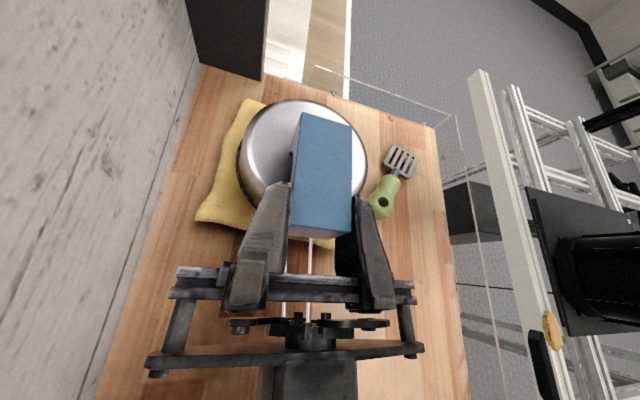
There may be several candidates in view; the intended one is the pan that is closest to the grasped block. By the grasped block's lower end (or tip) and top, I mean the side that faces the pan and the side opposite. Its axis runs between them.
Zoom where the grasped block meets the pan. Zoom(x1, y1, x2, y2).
zoom(120, 20, 470, 370)
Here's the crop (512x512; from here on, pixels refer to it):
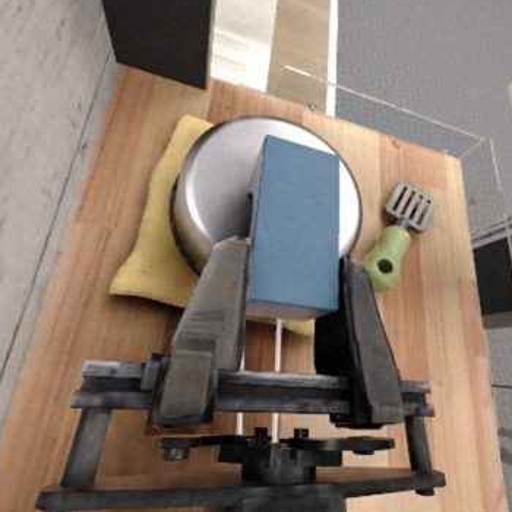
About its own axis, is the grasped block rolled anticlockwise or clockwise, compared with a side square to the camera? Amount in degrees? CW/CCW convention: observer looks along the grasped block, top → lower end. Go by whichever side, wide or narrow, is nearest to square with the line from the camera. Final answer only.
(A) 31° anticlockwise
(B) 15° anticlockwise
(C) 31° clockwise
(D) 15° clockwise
A
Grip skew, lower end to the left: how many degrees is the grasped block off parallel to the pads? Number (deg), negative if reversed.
0
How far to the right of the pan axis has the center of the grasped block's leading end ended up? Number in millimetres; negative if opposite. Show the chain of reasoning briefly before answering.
Lower end at [276, 246], pan at [281, 191]
Gap along the axis ≈ 1.4 mm
Pushed straight on, it lands at [275, 247]
Its miss has a component of 5.7 px to the left
Scale that way ≈ 2.16 px/mm
Offset = 5.7 / 2.16 = 2.6 mm
Answer: -2.6
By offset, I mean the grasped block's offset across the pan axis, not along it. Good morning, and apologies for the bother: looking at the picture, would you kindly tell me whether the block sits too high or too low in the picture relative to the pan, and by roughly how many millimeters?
Too low, by 28.4 mm
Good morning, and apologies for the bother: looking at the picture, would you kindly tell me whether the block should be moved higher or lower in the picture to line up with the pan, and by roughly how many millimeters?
Higher, by 28.4 mm
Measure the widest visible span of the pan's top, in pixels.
187
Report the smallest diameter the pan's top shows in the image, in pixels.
155
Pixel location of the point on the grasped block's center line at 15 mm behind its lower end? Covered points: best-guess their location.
[287, 233]
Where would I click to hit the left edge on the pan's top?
[184, 173]
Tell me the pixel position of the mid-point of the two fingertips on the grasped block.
[289, 259]
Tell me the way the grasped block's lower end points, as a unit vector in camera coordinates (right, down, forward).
[-0.33, 0.29, 0.90]
